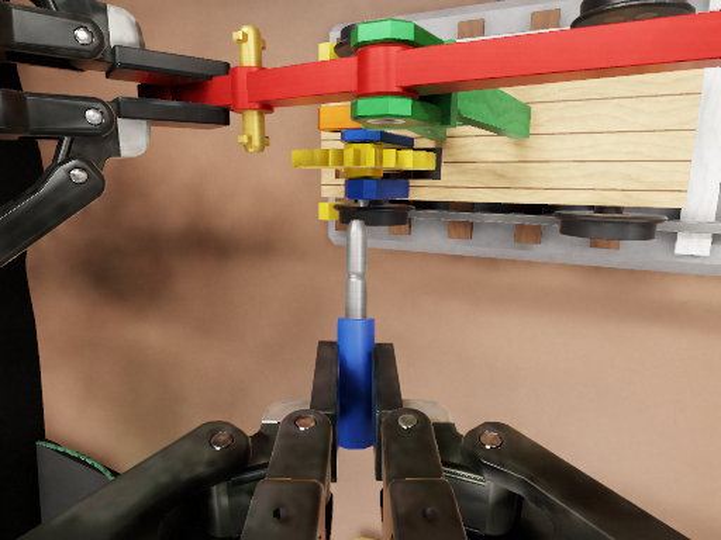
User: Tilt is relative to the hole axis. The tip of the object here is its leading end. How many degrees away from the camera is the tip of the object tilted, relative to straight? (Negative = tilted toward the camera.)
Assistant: 12°
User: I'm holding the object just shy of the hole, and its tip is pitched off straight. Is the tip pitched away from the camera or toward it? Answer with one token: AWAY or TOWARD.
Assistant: AWAY
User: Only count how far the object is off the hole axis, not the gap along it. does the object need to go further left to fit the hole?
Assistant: no
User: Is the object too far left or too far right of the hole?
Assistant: left
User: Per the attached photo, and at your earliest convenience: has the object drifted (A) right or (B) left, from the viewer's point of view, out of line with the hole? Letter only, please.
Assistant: B
